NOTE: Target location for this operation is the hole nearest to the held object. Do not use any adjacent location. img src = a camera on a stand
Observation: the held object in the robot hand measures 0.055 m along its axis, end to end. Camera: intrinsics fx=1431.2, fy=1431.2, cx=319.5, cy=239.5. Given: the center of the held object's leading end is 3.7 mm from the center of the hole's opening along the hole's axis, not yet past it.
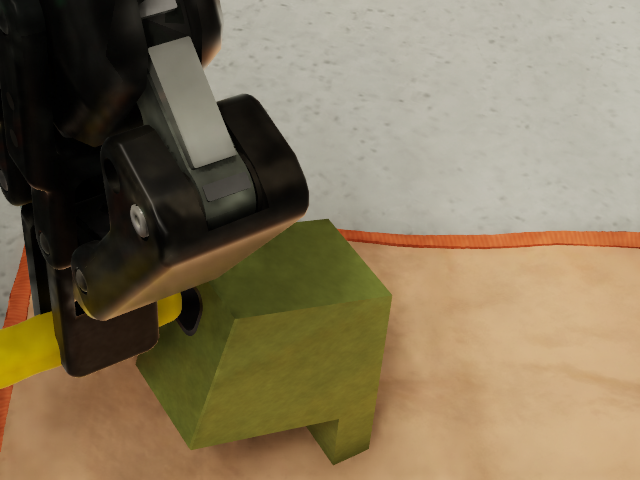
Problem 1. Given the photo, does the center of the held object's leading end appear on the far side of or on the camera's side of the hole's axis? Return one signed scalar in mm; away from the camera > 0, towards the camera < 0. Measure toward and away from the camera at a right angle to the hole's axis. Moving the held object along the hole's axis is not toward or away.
-3
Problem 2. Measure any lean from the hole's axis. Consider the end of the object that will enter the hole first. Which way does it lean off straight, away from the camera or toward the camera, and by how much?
Toward the camera, 11°
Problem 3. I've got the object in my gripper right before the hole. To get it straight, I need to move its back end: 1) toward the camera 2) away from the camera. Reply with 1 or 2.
1
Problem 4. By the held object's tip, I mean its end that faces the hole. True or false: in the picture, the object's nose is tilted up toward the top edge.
True
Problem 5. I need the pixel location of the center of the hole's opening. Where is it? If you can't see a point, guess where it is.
(185, 303)
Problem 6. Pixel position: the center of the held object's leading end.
(175, 291)
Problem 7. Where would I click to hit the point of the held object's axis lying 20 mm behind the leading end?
(96, 321)
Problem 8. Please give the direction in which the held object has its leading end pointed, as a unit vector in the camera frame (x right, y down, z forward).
[0.85, -0.33, 0.41]
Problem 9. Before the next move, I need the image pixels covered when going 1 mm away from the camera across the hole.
2.1
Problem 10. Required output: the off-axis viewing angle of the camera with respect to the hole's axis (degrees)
60
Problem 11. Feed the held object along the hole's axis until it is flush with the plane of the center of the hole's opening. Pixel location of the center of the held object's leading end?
(189, 289)
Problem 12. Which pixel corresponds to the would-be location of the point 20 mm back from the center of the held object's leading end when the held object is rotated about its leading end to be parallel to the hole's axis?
(98, 302)
